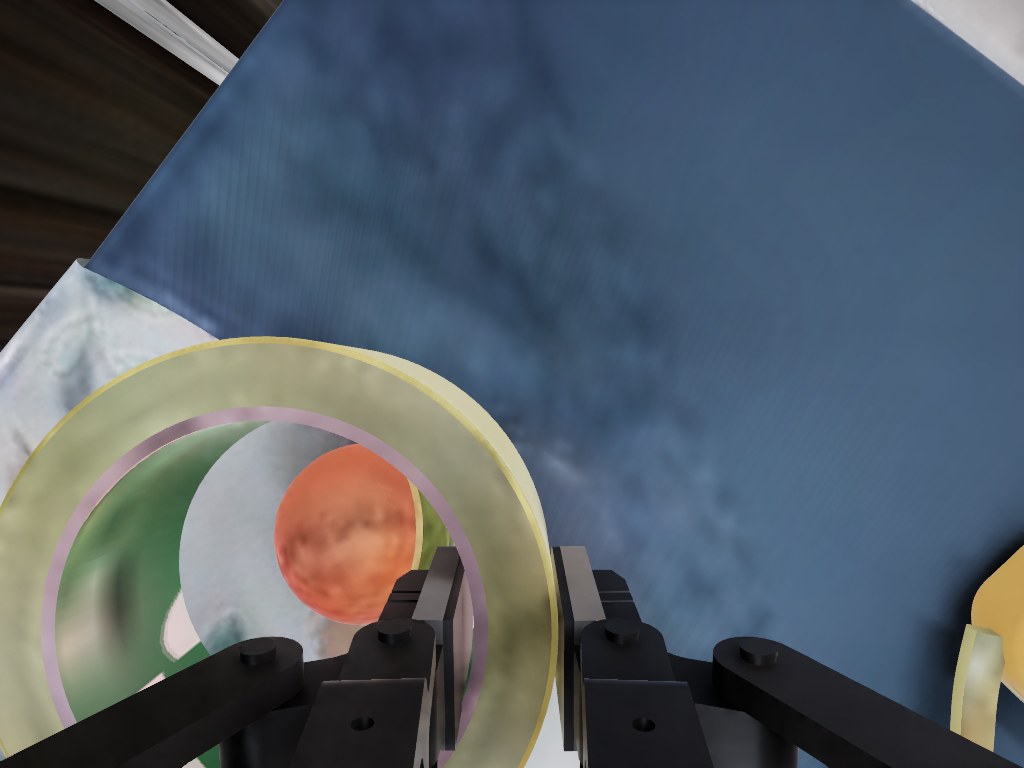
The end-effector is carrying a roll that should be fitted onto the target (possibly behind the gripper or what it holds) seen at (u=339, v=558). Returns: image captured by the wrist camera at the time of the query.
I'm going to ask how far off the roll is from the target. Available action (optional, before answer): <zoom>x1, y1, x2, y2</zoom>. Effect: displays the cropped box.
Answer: <zoom>0, 138, 630, 768</zoom>
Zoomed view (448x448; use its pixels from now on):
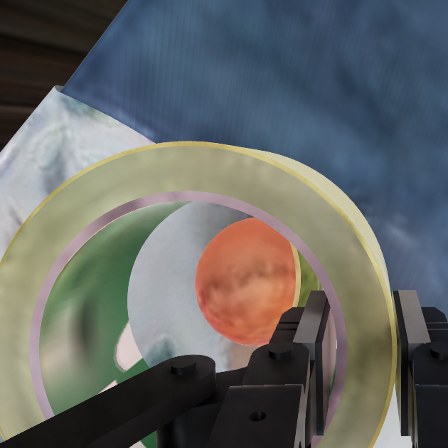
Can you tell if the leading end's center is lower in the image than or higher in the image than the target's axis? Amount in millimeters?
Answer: 0 mm
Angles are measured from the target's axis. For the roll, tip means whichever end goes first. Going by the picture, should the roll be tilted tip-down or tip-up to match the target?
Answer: tip-up
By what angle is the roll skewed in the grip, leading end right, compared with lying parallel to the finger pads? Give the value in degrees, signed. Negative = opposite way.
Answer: 0
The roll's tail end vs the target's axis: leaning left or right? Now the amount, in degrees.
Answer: 3 deg right
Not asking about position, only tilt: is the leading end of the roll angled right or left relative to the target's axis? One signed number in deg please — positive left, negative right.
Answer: 3
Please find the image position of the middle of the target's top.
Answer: [241, 298]
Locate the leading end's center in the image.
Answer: [236, 302]
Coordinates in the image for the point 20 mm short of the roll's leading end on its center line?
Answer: [219, 319]
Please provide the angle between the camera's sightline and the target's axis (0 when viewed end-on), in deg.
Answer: 24
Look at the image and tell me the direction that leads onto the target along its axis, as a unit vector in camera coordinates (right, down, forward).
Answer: [0.08, -0.07, 0.99]
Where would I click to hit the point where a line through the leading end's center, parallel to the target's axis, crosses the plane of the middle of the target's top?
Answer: [240, 298]
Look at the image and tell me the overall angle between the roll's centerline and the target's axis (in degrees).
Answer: 5
